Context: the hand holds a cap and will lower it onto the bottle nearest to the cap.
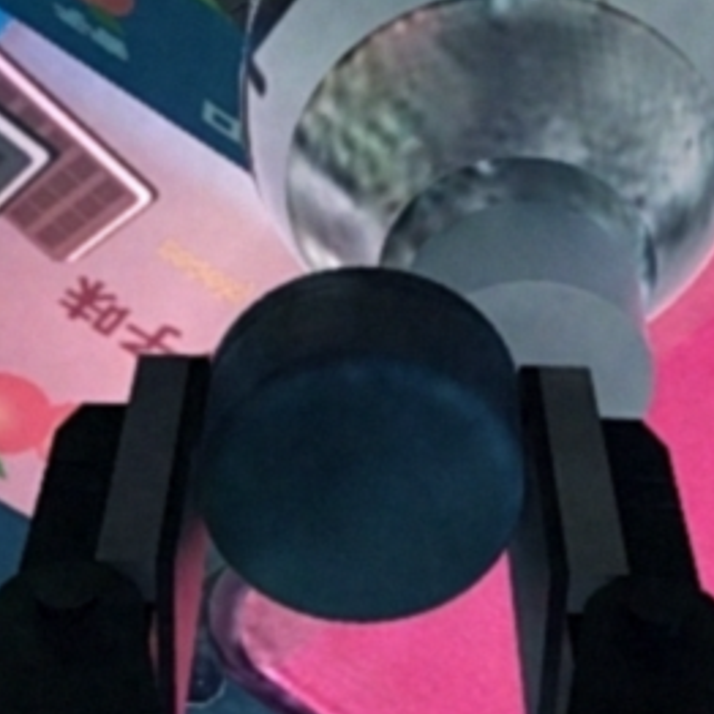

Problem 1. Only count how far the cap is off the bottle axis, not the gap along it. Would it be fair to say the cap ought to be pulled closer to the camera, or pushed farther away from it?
pushed
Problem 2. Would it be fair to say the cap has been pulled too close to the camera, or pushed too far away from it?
pulled
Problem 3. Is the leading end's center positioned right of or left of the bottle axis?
left
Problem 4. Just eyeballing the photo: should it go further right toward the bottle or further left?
It should go further right.
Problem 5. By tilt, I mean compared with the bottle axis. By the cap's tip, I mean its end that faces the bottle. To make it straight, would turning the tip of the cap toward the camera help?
Yes
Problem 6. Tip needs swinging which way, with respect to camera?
Toward the camera.
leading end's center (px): (362, 401)
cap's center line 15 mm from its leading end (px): (361, 486)
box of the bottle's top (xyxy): [401, 280, 654, 485]
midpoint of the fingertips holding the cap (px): (361, 475)
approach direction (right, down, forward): [-0.01, -0.57, 0.82]
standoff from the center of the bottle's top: 9.3 mm
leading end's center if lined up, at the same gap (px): (532, 441)
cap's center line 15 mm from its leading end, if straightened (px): (361, 496)
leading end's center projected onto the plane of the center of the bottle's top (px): (362, 347)
